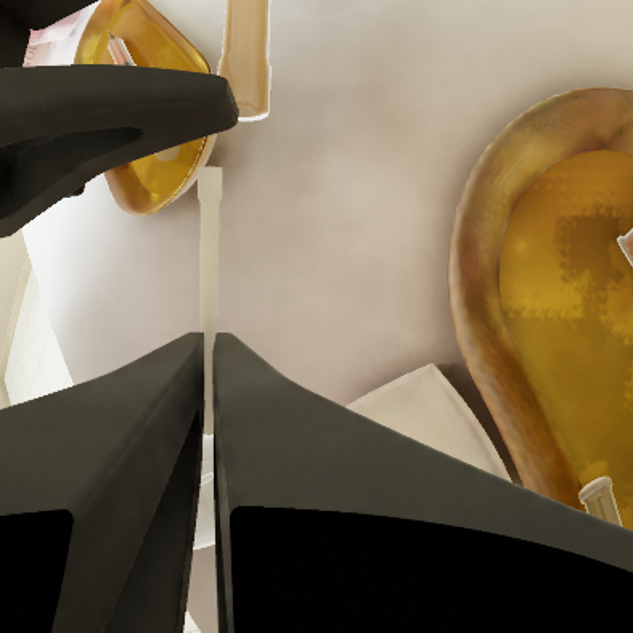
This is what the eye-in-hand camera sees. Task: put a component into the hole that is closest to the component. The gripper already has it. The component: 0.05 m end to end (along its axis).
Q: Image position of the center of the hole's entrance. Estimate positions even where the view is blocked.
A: (241, 110)

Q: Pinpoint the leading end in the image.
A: (210, 166)

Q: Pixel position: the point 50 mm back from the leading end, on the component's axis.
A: (208, 430)

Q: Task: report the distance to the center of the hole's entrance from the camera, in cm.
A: 7.0 cm

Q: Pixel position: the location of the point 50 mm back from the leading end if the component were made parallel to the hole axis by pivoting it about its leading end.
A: (203, 453)

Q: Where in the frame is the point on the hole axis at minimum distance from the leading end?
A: (240, 167)

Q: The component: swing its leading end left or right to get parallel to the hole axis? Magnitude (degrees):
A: right, 1°

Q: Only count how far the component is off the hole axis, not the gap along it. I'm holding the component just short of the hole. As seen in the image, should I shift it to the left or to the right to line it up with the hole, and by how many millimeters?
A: To the right, 5.0 mm

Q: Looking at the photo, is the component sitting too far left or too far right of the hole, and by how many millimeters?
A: Too far left, 5.0 mm

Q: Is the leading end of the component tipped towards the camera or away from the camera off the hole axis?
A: towards

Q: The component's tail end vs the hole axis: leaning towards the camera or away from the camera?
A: away

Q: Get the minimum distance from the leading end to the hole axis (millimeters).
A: 5.0 mm

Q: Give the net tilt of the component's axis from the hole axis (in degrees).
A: 10°
